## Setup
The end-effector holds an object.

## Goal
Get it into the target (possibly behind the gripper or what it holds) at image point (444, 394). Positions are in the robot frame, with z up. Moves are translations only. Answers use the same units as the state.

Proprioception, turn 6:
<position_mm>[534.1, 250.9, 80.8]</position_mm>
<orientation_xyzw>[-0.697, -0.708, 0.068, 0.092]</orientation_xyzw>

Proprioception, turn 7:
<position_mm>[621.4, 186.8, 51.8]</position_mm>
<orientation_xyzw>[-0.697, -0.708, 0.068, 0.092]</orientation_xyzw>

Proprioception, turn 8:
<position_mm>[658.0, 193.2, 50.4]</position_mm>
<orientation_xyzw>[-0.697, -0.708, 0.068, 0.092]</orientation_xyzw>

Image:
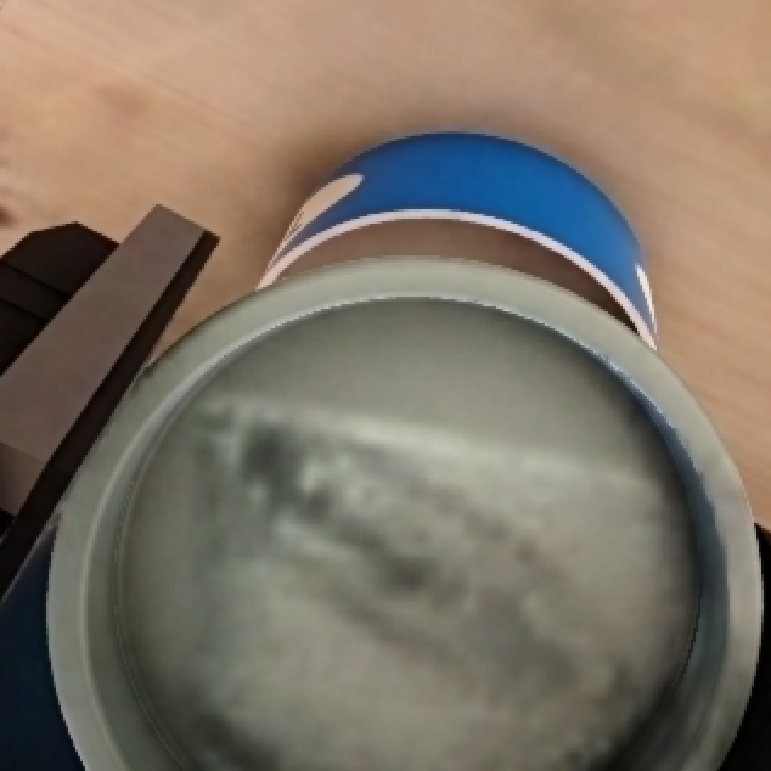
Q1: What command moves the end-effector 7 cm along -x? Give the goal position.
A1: [588.0, 193.2, 50.4]

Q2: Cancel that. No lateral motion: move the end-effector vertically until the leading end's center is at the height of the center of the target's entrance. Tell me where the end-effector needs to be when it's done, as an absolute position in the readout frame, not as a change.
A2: [658.0, 193.2, 15.6]

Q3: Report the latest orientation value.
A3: [-0.697, -0.708, 0.068, 0.092]

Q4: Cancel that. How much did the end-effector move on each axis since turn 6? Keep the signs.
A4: [123.9, -57.7, -30.4]
